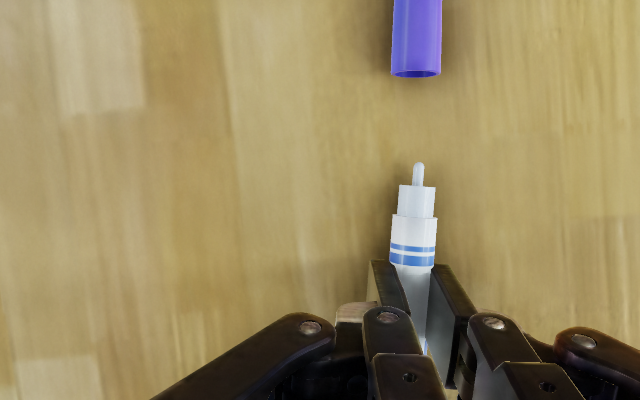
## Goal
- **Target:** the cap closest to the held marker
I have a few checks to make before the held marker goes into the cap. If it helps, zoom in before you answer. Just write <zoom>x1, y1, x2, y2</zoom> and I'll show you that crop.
<zoom>310, 40, 580, 310</zoom>
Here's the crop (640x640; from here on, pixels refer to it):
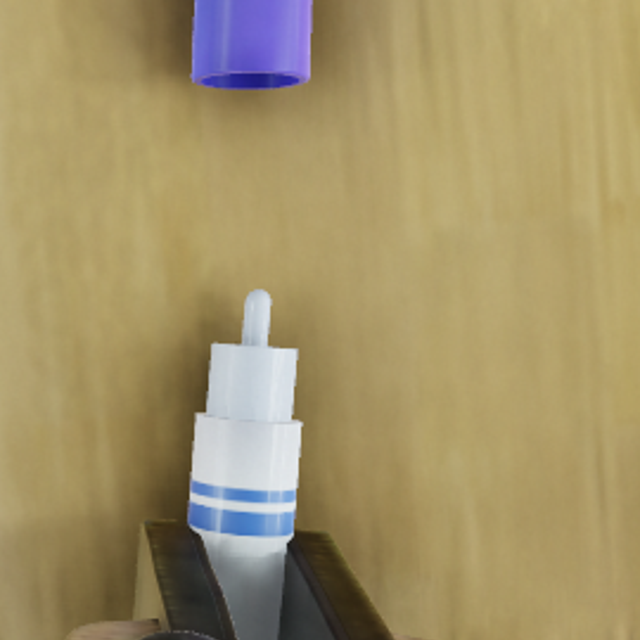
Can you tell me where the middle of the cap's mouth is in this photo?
[249, 81]
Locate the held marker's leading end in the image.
[259, 289]
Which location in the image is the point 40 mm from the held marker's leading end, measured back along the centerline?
[235, 583]
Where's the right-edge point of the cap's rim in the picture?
[300, 80]
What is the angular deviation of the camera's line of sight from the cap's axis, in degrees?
81°
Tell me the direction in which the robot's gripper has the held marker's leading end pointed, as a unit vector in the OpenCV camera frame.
[0.07, -1.00, -0.05]
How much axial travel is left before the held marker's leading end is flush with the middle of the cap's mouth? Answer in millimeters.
26.9 mm
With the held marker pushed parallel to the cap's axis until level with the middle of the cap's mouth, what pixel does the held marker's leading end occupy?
[266, 85]
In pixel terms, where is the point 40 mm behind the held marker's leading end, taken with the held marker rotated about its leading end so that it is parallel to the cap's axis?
[248, 582]
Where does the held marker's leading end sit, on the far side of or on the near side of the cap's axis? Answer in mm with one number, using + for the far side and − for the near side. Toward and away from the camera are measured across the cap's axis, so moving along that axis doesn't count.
3.5
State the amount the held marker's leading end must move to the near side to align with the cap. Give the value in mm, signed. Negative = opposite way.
3.5
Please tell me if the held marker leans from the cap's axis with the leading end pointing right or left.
right
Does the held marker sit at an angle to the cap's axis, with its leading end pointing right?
yes
